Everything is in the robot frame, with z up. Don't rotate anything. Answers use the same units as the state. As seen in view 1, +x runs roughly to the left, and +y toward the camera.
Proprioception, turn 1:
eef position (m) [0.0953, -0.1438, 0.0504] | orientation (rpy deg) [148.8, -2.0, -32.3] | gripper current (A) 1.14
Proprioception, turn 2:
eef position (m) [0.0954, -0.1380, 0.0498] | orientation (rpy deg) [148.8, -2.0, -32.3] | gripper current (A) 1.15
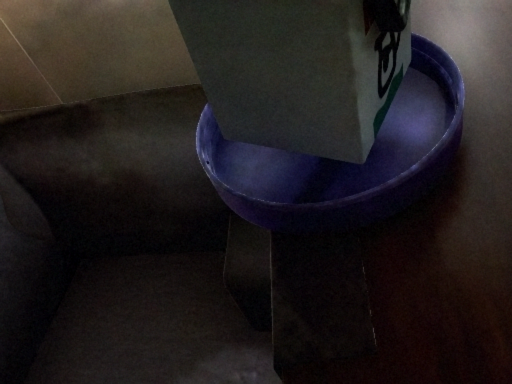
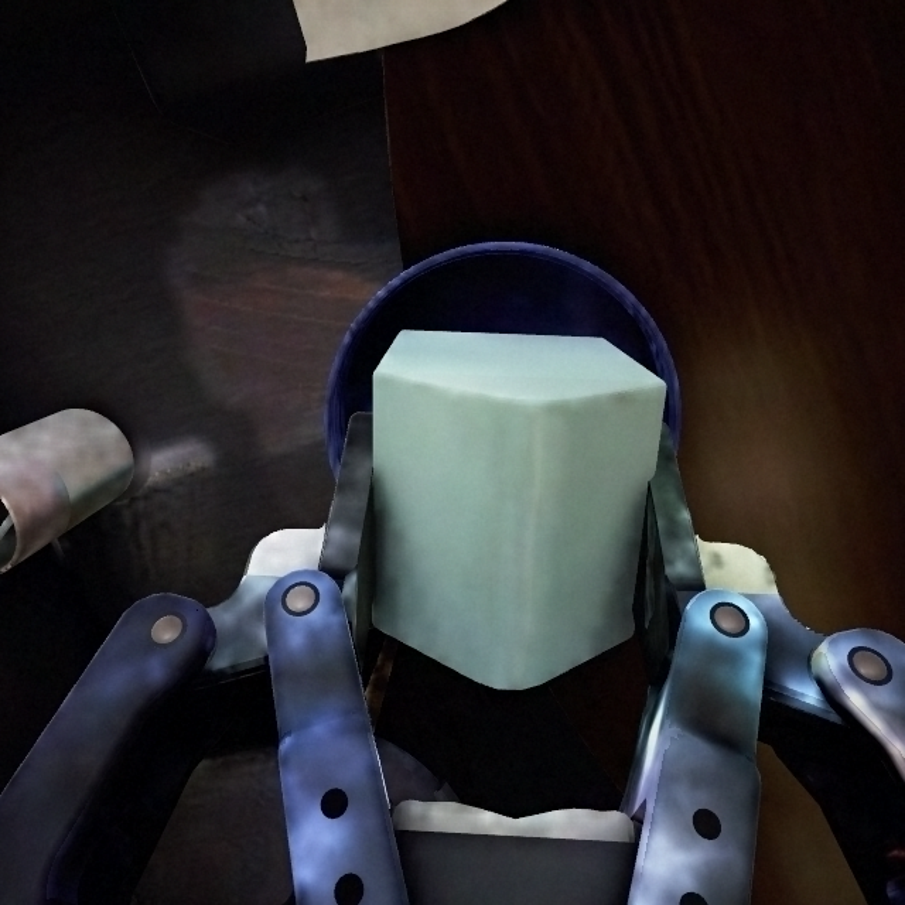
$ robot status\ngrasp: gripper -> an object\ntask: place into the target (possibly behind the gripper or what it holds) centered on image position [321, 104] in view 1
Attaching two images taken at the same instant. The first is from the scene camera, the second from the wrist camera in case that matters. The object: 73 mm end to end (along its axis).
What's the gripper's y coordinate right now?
-0.1380 m

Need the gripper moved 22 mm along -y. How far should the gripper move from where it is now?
[0.0000, -0.0220, 0.0000]
